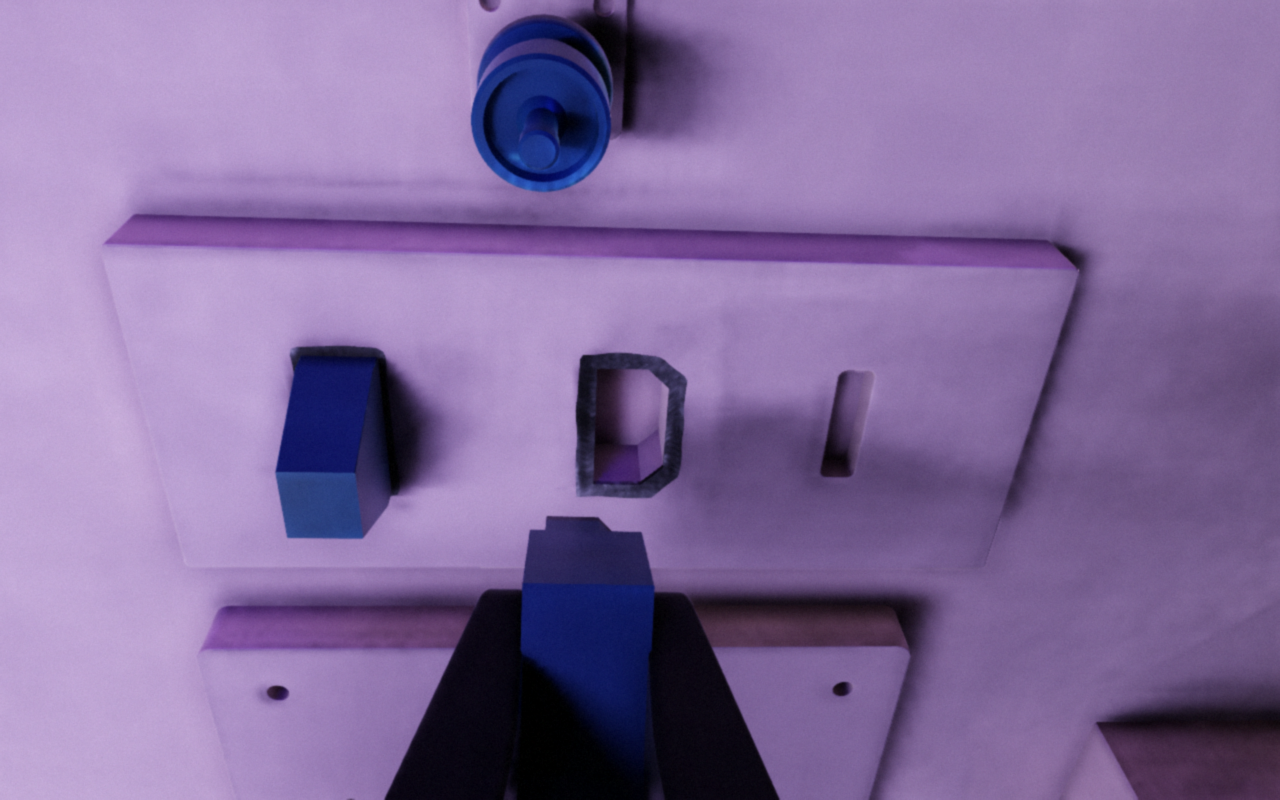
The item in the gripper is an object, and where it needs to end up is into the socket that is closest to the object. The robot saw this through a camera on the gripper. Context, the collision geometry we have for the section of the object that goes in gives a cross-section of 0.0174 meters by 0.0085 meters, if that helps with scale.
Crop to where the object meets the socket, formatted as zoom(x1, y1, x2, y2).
zoom(230, 200, 830, 800)
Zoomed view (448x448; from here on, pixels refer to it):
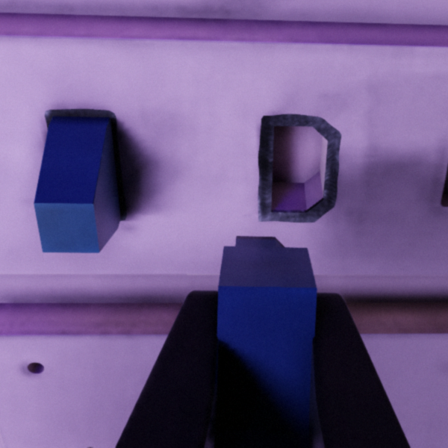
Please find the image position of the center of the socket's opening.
(299,171)
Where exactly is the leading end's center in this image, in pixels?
(262,291)
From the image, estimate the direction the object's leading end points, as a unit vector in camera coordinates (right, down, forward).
[-0.07, -0.17, 0.98]
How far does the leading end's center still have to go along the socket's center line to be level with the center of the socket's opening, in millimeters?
24.2 mm
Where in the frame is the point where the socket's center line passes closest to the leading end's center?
(306,262)
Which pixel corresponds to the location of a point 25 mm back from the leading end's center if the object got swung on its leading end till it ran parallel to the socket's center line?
(263,434)
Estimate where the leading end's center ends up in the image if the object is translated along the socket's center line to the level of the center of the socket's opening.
(262,197)
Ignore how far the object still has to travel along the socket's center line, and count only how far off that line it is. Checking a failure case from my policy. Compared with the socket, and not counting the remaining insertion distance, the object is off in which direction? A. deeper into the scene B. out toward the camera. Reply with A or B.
A
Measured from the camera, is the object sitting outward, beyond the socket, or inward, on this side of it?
Outward
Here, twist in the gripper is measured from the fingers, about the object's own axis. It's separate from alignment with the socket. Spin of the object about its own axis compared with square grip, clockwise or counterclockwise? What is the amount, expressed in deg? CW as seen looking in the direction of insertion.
0 deg
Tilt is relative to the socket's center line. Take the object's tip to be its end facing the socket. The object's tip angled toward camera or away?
away
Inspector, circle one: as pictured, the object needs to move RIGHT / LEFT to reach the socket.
Right
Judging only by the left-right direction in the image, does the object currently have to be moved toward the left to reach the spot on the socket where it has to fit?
No
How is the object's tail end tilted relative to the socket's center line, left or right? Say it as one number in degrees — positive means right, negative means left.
1
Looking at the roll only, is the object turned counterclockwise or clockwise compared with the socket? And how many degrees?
Clockwise, 1 deg
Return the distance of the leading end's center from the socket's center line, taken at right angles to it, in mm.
8.7 mm
